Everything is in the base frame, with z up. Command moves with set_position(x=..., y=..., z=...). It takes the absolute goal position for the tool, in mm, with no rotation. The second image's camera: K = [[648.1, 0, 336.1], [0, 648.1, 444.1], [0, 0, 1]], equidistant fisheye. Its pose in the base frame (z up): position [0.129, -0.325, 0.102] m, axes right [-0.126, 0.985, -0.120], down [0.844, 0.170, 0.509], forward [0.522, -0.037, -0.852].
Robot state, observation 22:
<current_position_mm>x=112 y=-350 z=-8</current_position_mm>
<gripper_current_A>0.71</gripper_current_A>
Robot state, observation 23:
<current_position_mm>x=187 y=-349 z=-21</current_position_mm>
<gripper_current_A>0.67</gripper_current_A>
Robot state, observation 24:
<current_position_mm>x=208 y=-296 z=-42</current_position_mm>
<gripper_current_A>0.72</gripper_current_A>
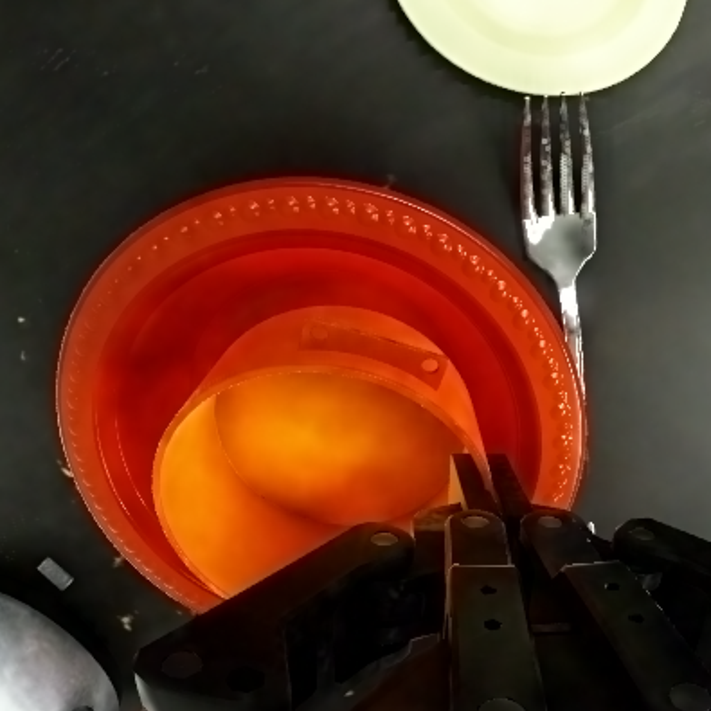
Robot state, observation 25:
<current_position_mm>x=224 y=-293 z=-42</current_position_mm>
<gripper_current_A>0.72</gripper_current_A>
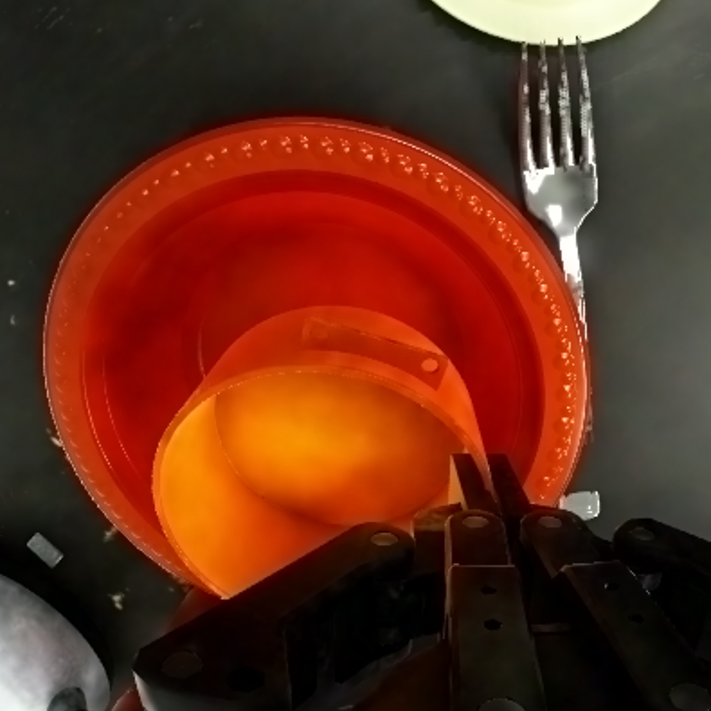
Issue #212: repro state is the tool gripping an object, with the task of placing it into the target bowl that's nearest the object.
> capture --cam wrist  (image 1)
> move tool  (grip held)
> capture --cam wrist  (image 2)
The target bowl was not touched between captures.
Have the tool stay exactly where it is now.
set_position(x=224, y=-293, z=-42)
